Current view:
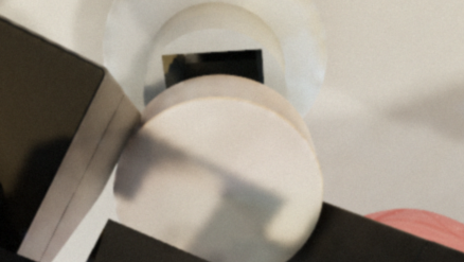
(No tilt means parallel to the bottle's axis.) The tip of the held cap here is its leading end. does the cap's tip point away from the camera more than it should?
yes

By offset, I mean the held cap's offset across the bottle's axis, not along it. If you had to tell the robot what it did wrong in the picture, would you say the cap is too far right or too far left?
I'd say it's too far right.

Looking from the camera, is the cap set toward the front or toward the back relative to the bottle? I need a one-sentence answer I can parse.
It is set toward the back.

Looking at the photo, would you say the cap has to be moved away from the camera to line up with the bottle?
No

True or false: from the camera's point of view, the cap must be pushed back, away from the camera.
False
